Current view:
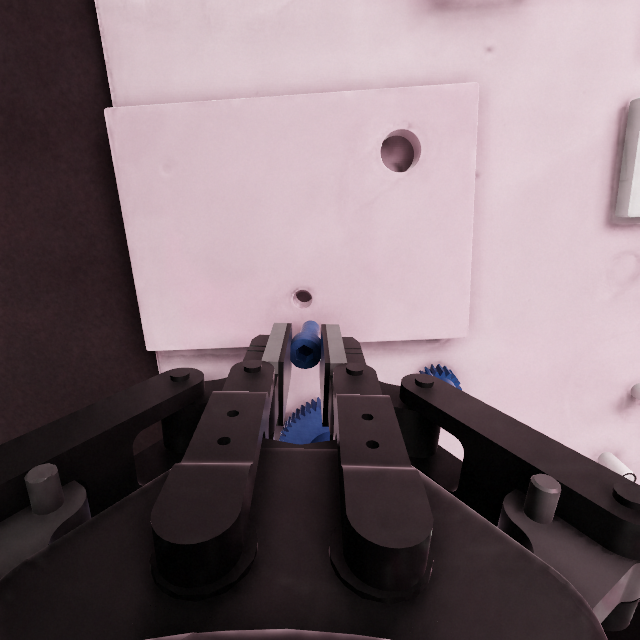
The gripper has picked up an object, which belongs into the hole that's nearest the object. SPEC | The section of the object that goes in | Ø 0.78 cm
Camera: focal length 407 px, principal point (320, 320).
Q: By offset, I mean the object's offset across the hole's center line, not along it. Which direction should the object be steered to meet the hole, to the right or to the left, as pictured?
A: It should be steered to the left.

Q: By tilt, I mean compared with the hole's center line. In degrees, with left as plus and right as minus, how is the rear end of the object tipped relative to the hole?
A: +2°

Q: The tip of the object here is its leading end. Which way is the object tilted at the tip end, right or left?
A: Right

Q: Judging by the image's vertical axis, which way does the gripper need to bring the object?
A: Up

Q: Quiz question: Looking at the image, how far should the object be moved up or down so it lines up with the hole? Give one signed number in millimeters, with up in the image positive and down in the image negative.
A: +11 mm

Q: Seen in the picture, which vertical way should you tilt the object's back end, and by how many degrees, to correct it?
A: Up, 4°
